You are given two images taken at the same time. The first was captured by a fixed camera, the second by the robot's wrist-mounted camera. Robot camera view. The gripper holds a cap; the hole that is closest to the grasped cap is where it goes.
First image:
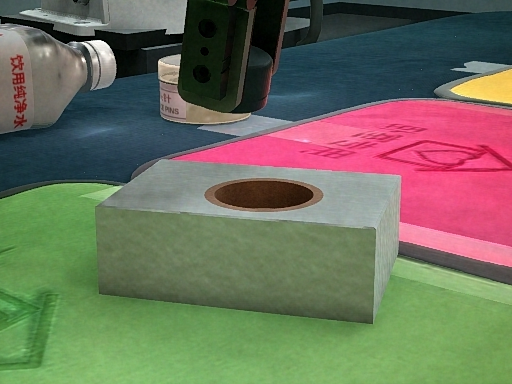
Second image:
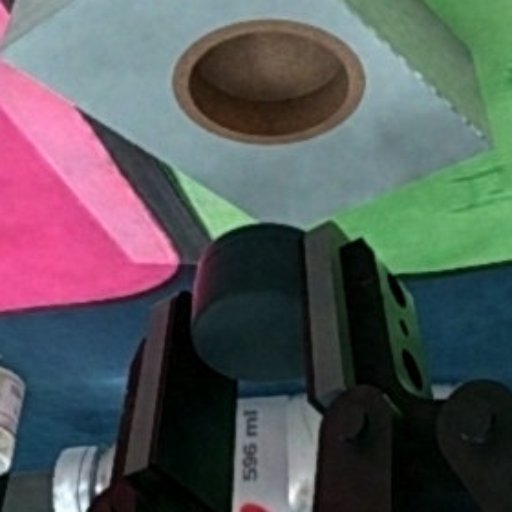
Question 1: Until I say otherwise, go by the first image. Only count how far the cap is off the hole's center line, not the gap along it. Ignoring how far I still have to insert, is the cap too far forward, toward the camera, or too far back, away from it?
It's too far back.
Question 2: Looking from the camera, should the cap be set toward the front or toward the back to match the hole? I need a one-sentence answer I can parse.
It should be set toward the front.
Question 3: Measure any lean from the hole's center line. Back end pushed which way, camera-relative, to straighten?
Away from the camera.
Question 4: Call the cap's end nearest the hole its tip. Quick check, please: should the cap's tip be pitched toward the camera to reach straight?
Yes
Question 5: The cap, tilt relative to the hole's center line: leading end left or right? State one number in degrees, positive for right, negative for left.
-8
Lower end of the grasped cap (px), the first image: (226, 98)
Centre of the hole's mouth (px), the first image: (263, 194)
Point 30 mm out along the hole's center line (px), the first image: (264, 110)
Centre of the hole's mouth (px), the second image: (268, 87)
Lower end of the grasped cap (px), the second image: (267, 269)
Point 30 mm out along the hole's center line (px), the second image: (269, 208)
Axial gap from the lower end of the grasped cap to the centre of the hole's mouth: 30.3 mm
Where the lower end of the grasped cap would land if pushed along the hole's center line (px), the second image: (267, 151)
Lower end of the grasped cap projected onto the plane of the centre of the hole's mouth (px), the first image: (227, 179)
